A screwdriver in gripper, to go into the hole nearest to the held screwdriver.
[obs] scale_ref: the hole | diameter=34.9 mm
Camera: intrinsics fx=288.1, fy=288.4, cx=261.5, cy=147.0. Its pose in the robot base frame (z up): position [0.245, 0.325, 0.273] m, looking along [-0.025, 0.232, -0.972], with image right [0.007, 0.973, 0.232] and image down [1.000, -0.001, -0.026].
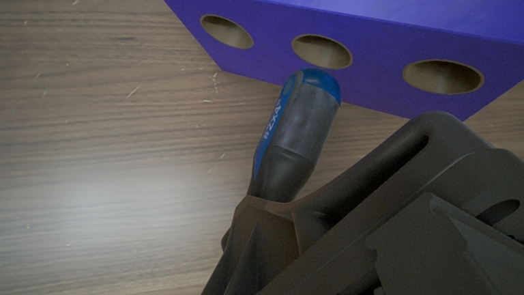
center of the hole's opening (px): (321, 53)
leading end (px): (320, 73)
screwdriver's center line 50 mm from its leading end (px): (288, 151)
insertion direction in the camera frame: [0.35, -0.93, 0.11]
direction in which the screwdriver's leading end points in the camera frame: [0.39, -0.91, 0.16]
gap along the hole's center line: 14.1 mm
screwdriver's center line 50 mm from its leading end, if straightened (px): (291, 154)
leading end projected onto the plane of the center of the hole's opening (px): (328, 51)
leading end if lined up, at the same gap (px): (313, 74)
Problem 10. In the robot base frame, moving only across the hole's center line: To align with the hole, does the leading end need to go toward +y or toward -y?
-y
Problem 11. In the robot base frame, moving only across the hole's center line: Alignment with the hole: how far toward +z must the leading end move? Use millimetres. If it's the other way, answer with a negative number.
-5.5
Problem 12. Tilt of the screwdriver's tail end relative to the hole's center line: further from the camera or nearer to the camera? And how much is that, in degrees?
nearer, 3.2°
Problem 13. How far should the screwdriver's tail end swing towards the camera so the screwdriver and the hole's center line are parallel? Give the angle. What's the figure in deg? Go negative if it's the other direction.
-3.2
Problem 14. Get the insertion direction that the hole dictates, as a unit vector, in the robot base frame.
[-0.93, 0.37, 0.00]
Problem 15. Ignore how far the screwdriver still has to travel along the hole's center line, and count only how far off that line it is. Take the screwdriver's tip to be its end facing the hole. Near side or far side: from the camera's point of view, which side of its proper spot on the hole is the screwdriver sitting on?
Near side
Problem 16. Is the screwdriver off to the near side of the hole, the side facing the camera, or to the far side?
near
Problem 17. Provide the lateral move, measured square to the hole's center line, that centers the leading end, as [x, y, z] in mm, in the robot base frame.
[-0.8, -2.0, -5.5]
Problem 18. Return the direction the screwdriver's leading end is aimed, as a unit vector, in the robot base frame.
[-0.91, 0.42, -0.04]
